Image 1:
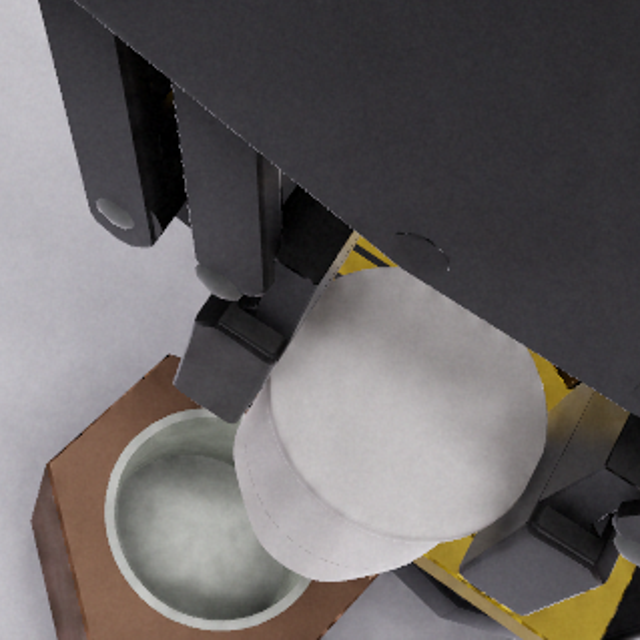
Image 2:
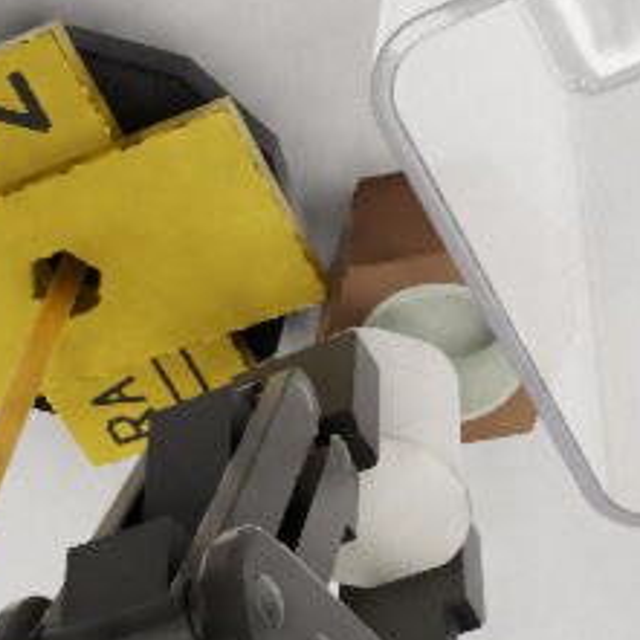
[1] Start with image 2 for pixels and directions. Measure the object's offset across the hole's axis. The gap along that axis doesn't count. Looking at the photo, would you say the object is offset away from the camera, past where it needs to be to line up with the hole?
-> No
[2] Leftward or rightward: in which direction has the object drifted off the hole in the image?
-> Leftward
